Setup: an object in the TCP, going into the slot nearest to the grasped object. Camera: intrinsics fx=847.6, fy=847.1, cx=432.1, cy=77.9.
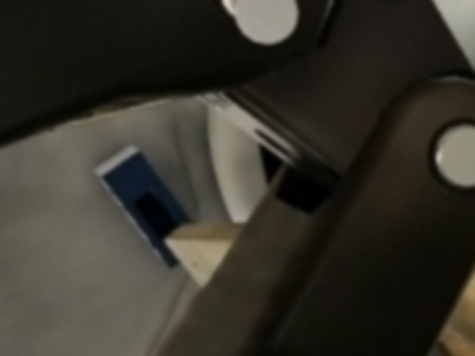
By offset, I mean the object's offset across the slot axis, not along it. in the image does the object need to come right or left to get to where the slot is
right

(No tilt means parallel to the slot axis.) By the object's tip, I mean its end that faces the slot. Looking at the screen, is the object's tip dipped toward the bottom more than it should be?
Yes

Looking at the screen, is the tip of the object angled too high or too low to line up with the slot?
Too low

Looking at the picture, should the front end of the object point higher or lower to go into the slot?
higher

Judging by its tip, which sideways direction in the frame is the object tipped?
Left
